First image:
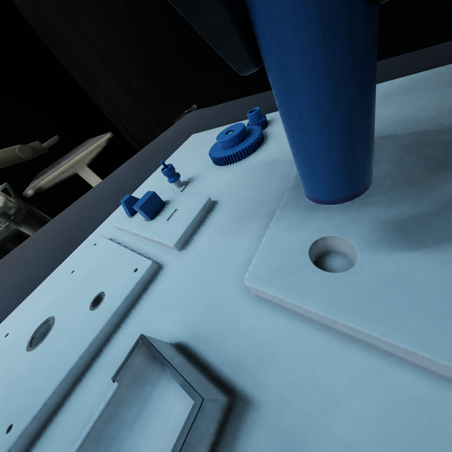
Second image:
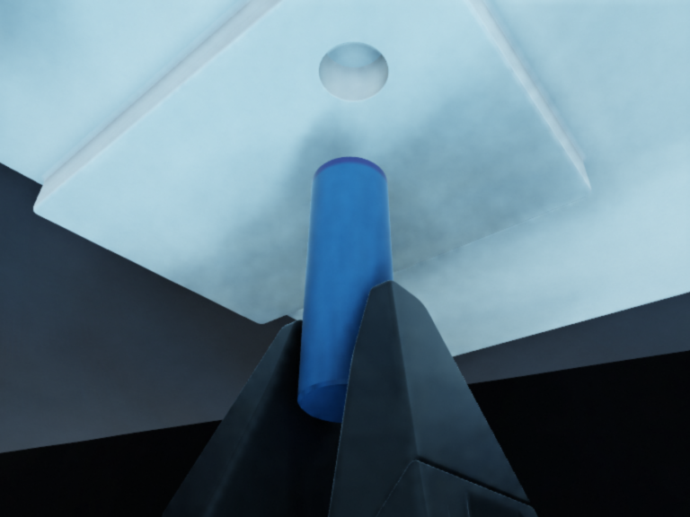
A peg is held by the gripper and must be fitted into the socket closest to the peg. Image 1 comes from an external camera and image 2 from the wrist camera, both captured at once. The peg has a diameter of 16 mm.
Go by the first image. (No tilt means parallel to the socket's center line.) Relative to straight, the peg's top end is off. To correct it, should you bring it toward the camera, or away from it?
away
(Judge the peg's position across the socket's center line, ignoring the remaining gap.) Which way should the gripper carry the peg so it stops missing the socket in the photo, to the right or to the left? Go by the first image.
It should carry it to the left.
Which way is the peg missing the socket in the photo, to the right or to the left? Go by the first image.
It's missing it to the right.
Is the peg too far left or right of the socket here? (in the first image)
right
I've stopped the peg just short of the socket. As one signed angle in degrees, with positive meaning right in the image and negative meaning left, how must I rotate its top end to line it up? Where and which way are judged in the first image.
4°
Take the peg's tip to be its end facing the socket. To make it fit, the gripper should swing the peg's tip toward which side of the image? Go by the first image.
Left
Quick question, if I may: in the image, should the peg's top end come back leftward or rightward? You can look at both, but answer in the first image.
It should come back 4° rightward.
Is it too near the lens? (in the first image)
No
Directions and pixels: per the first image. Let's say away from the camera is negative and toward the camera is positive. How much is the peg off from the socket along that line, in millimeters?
-0.8 mm
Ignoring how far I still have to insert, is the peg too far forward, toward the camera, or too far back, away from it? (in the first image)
It's too far back.
